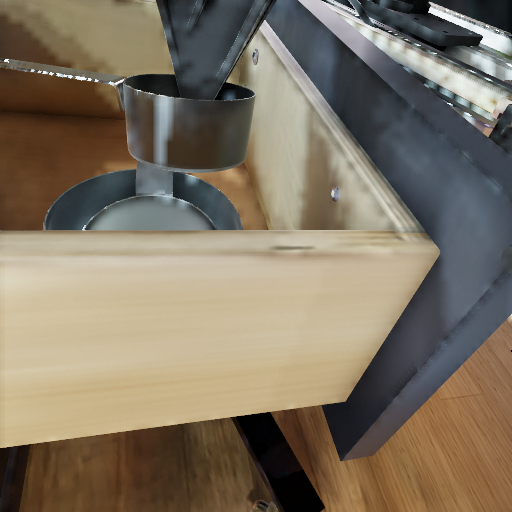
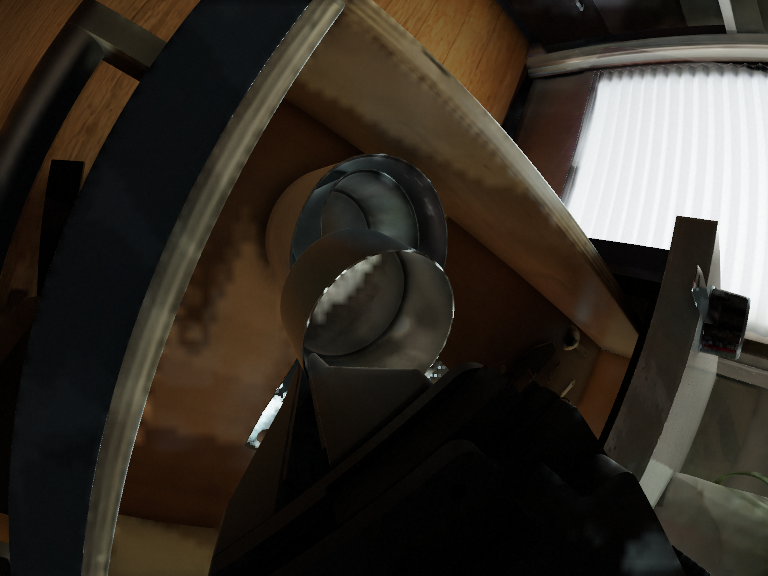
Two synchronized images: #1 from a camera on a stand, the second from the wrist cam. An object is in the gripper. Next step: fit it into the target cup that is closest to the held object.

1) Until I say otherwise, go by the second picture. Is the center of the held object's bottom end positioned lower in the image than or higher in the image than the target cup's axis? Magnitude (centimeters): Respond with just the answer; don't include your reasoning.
Lower, 2.16 cm
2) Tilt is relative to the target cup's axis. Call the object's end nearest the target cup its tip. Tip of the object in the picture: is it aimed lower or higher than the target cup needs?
higher
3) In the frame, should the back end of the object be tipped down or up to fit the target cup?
up
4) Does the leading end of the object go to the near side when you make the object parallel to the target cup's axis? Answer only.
Yes
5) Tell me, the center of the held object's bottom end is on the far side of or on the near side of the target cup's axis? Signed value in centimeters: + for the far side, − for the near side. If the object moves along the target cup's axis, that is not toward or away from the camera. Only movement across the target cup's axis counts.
-2.06
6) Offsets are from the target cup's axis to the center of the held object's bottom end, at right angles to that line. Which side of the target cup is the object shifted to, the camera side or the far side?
The camera side, 20.6 mm.
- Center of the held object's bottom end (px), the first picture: (187, 154)
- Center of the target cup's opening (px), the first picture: (152, 222)
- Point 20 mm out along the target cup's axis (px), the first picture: (152, 184)
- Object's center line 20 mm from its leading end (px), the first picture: (189, 110)
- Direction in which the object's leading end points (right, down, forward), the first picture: [-0.13, 0.85, 0.51]
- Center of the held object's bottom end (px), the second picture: (347, 296)
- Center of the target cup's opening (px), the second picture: (376, 249)
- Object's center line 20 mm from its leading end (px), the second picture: (372, 320)
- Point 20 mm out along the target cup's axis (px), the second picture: (404, 254)
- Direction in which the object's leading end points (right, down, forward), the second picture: [-0.48, -0.37, 0.79]
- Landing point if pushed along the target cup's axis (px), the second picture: (323, 286)
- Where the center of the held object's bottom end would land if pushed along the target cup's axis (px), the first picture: (184, 190)
